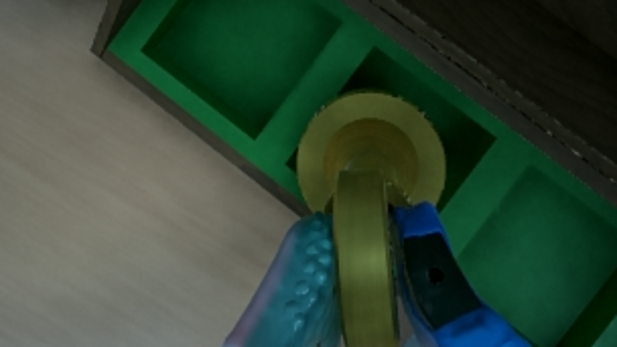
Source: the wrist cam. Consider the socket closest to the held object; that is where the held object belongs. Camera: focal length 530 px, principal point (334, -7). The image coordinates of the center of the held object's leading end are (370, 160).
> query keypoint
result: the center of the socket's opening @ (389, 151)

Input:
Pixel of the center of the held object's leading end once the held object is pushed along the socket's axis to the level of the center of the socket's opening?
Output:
(370, 156)

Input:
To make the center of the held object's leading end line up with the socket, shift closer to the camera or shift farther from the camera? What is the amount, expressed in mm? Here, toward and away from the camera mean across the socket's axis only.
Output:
1.4 mm closer

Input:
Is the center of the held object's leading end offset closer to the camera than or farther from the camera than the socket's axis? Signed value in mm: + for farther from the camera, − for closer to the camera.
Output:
1.4

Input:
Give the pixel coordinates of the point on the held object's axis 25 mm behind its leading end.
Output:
(369, 189)

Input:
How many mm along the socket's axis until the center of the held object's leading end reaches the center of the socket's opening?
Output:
3.7 mm

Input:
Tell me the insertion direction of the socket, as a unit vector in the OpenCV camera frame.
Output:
[0.07, 0.02, 1.00]

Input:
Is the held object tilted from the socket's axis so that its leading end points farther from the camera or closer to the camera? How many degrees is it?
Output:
1.1° farther

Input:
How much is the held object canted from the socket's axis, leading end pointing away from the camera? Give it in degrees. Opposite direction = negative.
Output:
1.1

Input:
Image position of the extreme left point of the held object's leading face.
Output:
(299, 161)

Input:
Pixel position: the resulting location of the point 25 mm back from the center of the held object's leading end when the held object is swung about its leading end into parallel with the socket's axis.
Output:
(370, 192)
